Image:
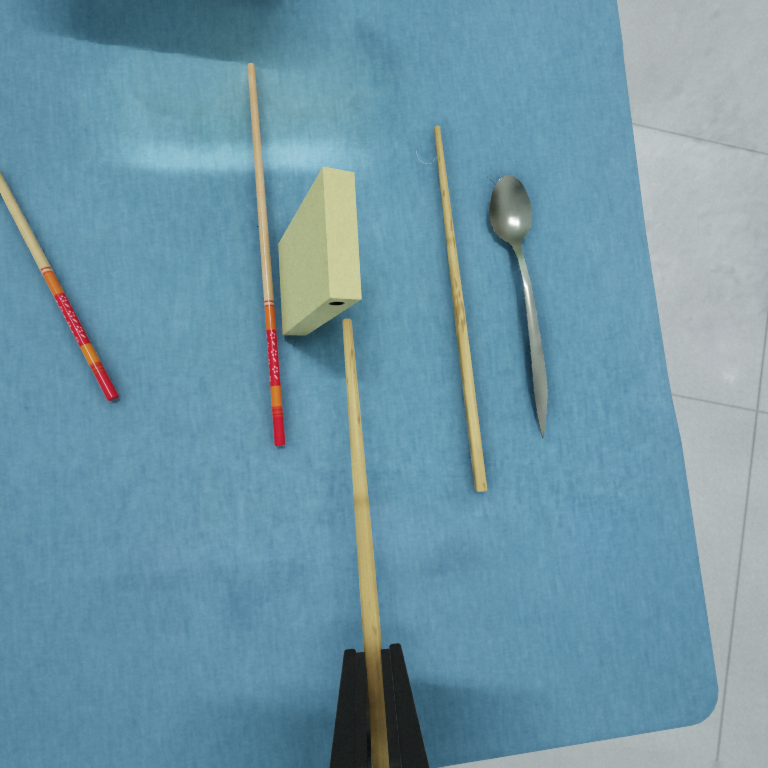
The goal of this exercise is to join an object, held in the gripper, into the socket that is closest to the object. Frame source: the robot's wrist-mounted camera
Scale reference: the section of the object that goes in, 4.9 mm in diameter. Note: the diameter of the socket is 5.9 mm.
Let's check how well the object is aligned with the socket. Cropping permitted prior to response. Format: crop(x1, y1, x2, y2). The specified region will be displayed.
crop(300, 280, 410, 390)
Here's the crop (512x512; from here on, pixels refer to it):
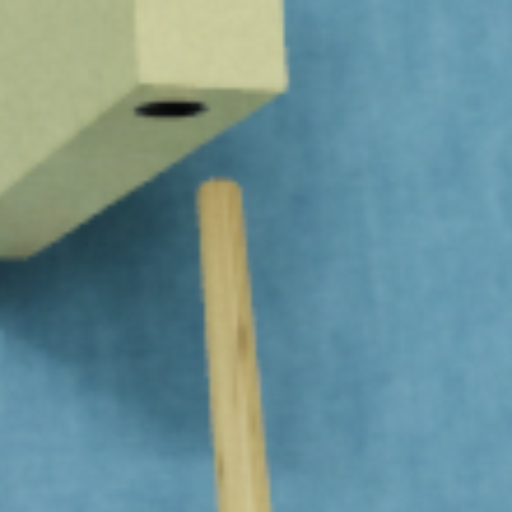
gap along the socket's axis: 7.1 mm
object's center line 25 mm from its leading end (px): (239, 446)
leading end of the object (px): (218, 184)
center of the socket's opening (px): (171, 109)
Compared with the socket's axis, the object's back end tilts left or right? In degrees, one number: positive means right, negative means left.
1.1
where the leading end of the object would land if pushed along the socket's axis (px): (214, 107)
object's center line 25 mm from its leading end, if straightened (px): (233, 455)
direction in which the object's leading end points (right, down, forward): [-0.09, -0.97, 0.23]
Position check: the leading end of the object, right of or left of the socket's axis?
right
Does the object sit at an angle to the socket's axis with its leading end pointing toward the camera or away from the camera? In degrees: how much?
away, 10.5°
